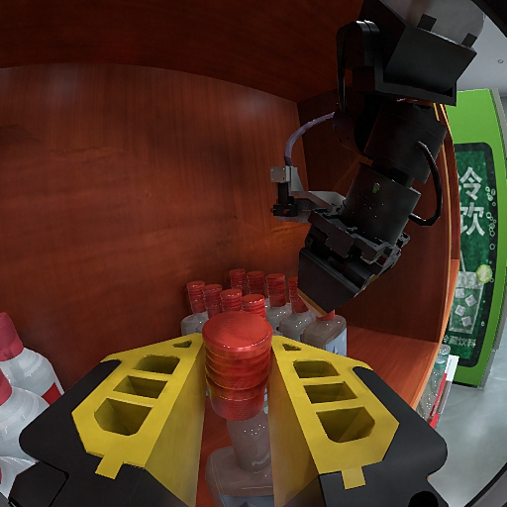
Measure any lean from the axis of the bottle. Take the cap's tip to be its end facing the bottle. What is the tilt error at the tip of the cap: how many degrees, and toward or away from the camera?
9° away from the camera
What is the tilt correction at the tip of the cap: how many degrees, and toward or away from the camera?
9° toward the camera
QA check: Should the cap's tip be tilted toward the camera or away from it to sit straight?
The tip should be tilted 9° toward the camera.
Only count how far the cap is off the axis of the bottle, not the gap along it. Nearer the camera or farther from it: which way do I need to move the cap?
Farther from it.
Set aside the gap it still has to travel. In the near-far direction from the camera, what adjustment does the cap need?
Move it farther from the camera.
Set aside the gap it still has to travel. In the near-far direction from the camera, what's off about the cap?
It's too near the camera.
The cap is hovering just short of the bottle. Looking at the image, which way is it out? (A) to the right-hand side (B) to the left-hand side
B
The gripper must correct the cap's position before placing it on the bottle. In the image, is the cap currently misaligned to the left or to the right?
To the left
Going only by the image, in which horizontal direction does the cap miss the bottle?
Leftward
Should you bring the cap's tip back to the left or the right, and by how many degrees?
The right, 7°
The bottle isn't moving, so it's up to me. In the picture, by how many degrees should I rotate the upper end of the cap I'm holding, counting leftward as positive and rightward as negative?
7°
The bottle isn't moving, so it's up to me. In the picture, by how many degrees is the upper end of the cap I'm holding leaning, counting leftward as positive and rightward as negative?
-7°
